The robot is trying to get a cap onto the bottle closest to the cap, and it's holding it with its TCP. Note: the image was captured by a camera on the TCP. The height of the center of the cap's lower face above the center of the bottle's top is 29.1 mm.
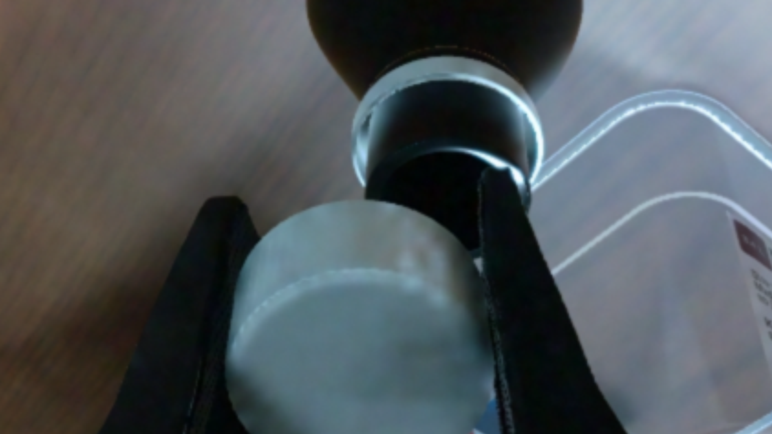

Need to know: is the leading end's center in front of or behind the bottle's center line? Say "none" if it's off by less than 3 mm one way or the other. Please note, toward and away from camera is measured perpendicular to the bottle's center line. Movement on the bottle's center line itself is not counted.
in front
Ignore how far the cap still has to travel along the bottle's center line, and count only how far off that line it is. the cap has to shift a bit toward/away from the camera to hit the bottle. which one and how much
away, 7.8 mm
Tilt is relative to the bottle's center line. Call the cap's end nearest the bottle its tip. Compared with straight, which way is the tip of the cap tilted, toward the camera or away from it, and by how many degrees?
Away from the camera, 10°
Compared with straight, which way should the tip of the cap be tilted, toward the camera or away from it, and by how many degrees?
Toward the camera, 10°
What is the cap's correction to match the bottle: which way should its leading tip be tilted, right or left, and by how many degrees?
Right, 3 degrees
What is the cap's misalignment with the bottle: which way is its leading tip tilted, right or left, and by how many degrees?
Left, 3 degrees
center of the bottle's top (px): [447, 204]
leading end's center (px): [359, 308]
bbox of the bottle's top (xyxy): [363, 137, 531, 265]
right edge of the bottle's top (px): [532, 206]
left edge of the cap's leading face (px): [234, 307]
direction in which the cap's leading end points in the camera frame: [0.01, -0.43, 0.90]
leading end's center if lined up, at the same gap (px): [450, 355]
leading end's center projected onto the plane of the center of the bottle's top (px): [370, 160]
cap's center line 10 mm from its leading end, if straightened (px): [354, 372]
